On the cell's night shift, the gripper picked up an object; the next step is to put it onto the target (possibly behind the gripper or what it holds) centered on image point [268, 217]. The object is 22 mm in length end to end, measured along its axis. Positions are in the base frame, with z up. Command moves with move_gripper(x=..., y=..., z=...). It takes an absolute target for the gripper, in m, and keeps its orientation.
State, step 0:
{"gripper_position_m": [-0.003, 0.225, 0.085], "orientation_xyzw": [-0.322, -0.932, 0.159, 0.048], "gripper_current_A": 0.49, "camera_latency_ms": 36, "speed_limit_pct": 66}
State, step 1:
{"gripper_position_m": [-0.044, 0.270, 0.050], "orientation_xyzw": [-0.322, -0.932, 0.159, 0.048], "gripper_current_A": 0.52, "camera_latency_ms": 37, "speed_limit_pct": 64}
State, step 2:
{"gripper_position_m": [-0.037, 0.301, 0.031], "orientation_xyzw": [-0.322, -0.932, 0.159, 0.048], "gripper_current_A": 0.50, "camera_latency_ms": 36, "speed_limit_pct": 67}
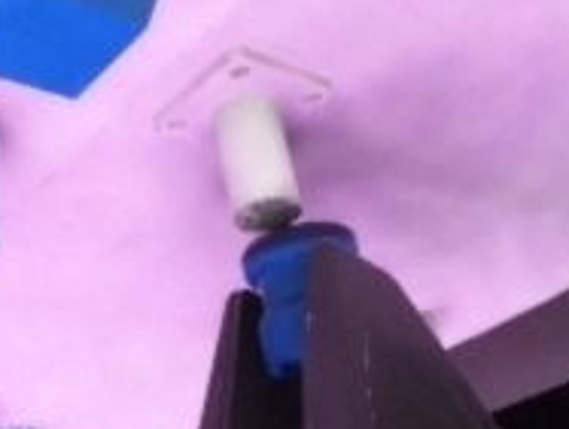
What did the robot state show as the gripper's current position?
[-0.037, 0.301, 0.031]

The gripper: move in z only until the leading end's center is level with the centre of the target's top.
move_gripper(x=-0.037, y=0.301, z=0.028)

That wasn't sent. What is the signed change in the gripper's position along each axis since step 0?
[-0.034, 0.076, -0.054]
